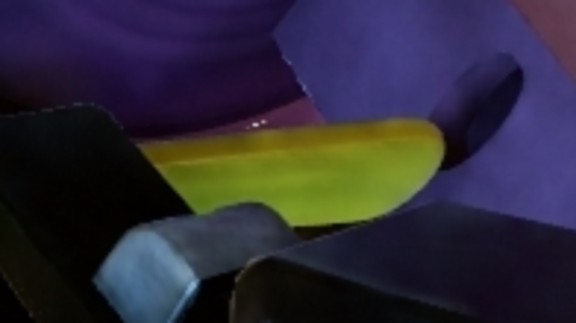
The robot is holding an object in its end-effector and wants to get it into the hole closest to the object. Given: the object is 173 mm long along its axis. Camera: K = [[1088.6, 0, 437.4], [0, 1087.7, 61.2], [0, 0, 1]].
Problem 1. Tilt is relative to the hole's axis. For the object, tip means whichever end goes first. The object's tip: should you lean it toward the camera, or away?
away

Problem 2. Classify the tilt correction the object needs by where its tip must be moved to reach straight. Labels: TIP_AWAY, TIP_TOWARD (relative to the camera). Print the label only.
TIP_AWAY

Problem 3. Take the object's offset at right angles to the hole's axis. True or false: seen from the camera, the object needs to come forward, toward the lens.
True

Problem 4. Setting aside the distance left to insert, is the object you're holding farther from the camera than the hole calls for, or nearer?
Farther

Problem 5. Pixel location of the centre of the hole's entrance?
(469, 112)

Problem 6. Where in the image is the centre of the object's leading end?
(428, 167)

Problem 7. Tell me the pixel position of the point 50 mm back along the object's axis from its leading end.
(181, 184)

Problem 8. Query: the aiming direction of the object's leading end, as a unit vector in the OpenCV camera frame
[0.68, 0.02, 0.73]

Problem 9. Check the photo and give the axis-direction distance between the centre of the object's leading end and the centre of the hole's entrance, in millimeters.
10 mm

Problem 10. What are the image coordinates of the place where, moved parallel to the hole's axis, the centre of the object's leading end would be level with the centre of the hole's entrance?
(463, 165)

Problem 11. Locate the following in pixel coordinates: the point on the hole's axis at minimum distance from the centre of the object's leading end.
(435, 111)
